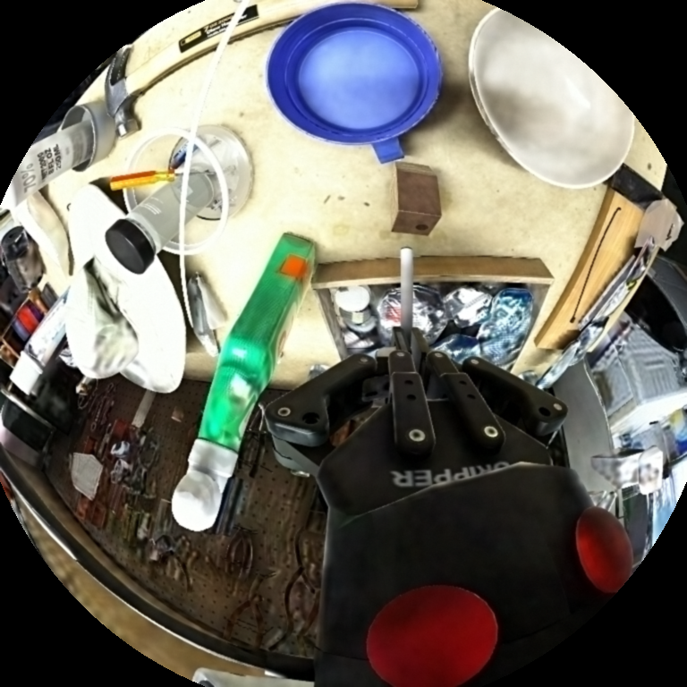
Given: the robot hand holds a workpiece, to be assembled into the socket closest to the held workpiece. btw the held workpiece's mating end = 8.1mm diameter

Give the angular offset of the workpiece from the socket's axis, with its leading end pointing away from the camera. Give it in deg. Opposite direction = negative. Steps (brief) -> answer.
If it were straight, the workpiece would be seen about 67° from end-on
It's seen about 69° from end-on
Its back end leans 69 - 67 = 2° further from the camera, so its leading end points nearer to the camera
So: -2
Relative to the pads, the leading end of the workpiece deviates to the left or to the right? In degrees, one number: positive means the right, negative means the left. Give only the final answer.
0
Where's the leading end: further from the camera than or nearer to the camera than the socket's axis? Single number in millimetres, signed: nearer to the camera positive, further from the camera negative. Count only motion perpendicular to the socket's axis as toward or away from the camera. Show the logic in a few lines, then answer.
Leading end at (406, 248), socket at (421, 227)
Gap along the axis ≈ 19.1 mm
Pushed straight in, it lands at (405, 223)
Its miss has a component of 3.4 px nearer to the camera
Scale that way ≈ 0.65 px/mm
Offset = 3.4 / 0.65 = 5.2 mm
So: 5.2
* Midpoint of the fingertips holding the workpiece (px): (403, 339)
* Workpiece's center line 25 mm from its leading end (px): (406, 284)
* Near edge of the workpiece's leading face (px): (406, 246)
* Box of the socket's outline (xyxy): [415, 224, 428, 230]
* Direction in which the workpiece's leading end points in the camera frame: [0.03, -1.00, -0.02]
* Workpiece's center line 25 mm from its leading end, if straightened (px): (406, 284)
